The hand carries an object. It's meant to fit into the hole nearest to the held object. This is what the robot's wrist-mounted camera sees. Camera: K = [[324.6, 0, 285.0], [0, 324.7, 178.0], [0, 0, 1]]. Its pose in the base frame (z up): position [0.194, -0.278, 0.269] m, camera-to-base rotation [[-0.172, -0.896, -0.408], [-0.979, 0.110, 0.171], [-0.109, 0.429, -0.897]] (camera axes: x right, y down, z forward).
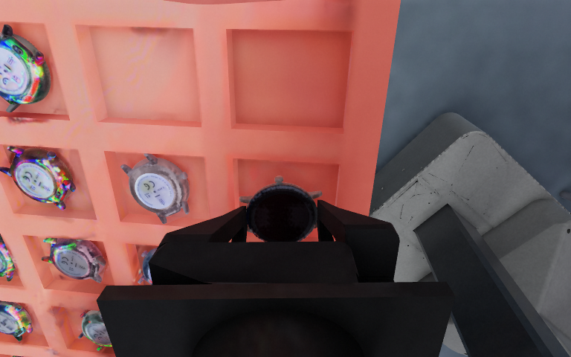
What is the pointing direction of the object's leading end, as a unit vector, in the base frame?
[0.02, 0.13, -0.99]
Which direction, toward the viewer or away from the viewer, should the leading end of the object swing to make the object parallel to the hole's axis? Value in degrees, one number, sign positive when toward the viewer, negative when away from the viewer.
1.5
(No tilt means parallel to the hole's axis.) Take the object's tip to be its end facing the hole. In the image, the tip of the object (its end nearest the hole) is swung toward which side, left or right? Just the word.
left
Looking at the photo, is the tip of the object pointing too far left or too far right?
It's pointing too far left.
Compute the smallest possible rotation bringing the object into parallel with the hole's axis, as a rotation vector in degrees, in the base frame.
[-7, 1, 0]
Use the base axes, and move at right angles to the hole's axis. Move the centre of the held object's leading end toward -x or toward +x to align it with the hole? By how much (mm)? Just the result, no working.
-x, 0.3 mm
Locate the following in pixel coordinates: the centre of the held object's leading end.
x=281, y=208
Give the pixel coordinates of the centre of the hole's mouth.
x=284, y=199
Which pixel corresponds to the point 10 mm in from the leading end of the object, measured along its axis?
x=281, y=217
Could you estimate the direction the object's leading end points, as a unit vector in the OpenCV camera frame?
[-0.02, -0.43, 0.90]
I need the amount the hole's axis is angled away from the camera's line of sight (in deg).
30.0°
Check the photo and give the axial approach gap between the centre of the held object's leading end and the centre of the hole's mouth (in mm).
11.9 mm
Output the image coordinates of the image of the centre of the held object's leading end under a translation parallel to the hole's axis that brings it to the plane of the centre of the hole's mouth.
x=283, y=199
